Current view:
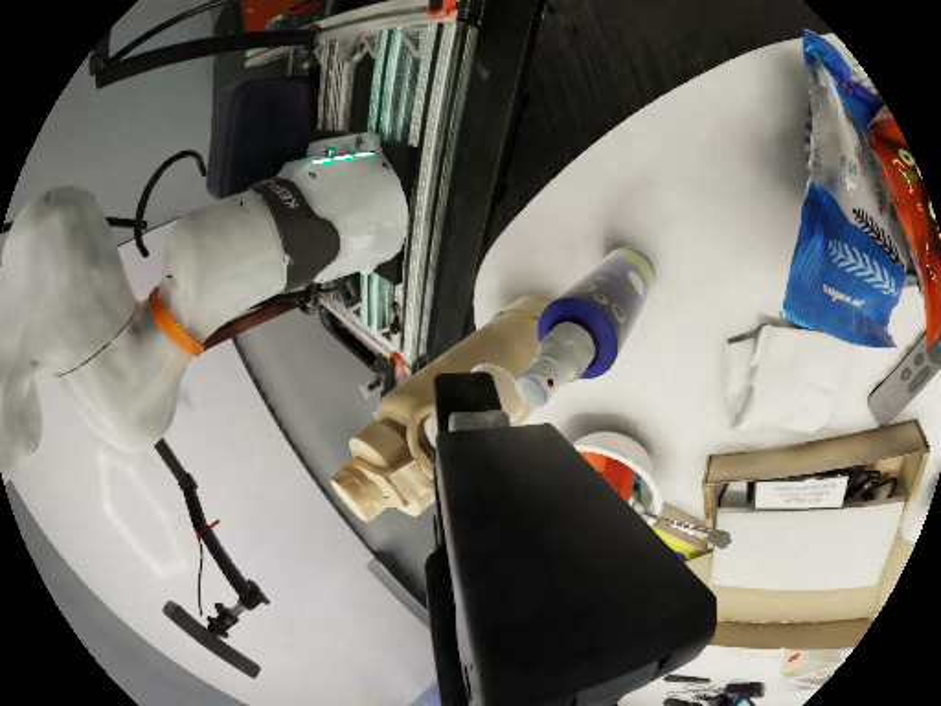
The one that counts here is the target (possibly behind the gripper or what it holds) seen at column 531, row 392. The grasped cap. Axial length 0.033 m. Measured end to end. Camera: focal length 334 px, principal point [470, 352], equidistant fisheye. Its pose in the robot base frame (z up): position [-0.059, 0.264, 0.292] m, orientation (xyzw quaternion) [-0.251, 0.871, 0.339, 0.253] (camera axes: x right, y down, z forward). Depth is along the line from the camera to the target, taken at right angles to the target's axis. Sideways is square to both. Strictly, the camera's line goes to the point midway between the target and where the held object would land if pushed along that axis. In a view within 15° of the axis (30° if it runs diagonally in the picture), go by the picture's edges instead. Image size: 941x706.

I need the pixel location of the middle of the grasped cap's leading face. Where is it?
[496, 392]
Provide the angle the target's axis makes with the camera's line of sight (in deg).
47
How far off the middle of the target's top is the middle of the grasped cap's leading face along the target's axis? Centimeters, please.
1.69 cm
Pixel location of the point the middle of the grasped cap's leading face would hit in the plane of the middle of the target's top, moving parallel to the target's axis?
[518, 371]
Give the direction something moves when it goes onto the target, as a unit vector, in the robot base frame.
[0.00, 0.00, -1.00]
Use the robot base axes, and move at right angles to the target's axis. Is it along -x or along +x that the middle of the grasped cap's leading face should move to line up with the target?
-x
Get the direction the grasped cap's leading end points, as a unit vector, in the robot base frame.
[0.01, 0.00, -1.00]
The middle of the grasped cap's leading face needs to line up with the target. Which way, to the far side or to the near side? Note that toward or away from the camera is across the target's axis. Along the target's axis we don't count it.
Far side
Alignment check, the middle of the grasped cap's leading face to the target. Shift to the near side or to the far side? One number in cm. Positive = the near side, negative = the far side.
-0.38
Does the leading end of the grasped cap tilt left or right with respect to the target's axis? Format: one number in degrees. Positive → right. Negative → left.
-1
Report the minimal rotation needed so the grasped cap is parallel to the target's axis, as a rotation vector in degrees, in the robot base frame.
[0, 1, 0]
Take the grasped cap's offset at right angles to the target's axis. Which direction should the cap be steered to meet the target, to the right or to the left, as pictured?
It should be steered to the right.
